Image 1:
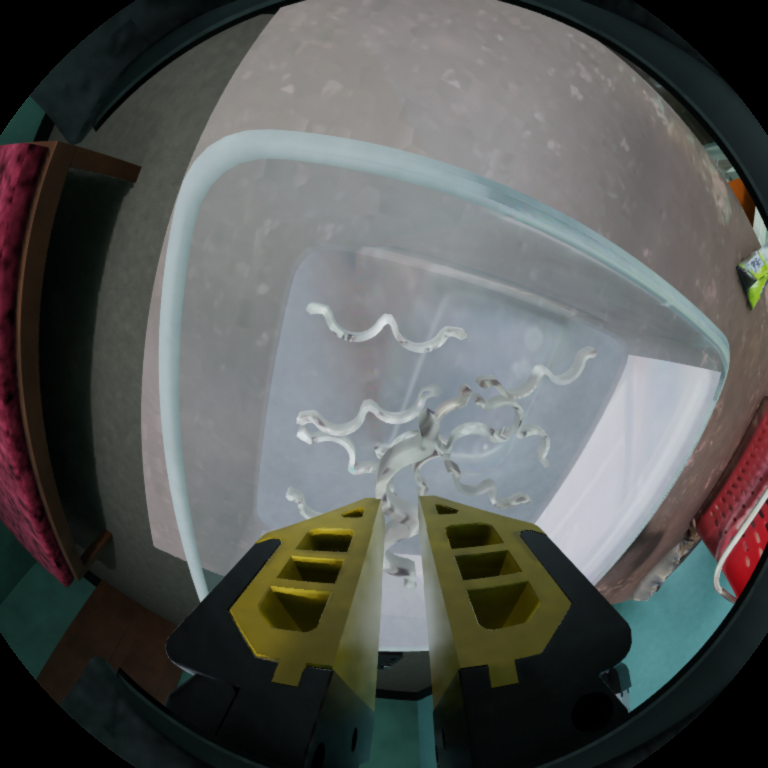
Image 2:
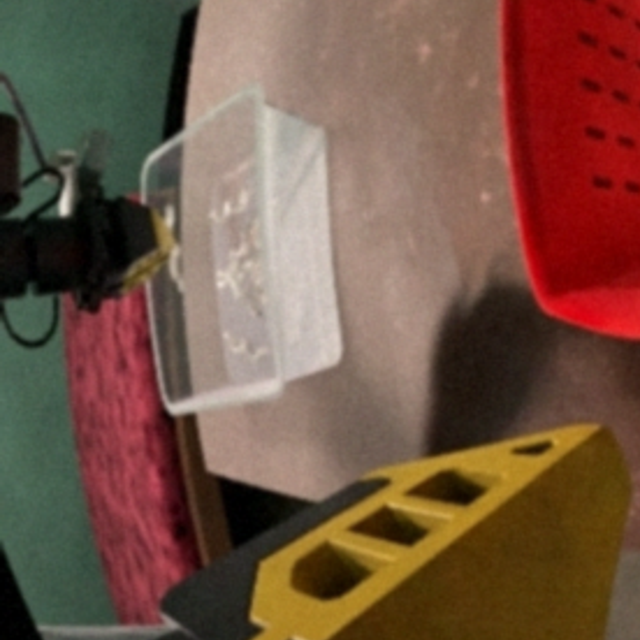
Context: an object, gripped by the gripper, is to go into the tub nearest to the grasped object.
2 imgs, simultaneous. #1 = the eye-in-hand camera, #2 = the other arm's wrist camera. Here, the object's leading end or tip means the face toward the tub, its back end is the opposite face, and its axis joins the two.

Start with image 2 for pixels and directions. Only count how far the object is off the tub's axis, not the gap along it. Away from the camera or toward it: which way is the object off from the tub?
away
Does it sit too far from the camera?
Yes.
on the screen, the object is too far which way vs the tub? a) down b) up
b
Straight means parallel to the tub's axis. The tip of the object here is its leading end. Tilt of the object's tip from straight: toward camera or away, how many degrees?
Toward, 2.8°
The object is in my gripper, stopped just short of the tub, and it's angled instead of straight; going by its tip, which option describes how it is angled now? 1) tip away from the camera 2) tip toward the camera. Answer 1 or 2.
2
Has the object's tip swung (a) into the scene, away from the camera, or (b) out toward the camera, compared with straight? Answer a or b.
b
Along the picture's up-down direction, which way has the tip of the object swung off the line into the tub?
Upward
